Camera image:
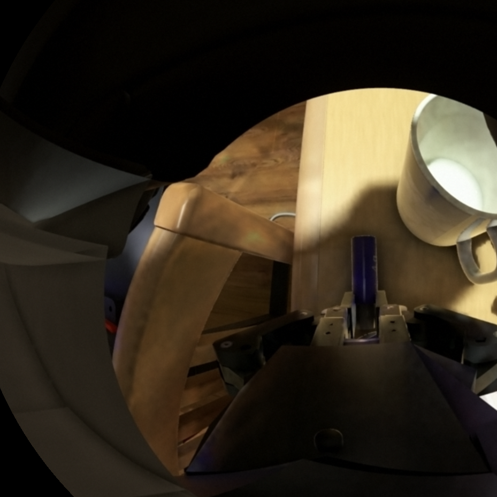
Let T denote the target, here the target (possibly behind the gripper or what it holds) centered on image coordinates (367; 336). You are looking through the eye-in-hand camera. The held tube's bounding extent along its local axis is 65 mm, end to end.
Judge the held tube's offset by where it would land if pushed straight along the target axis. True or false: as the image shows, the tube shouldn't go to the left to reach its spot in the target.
False

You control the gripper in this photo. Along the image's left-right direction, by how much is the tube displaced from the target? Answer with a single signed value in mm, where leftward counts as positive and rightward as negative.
-1.2 mm

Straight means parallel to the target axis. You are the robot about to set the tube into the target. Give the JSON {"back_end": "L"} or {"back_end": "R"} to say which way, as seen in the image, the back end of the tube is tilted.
{"back_end": "R"}

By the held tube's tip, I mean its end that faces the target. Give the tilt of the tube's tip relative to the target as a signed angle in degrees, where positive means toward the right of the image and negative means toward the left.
-21°
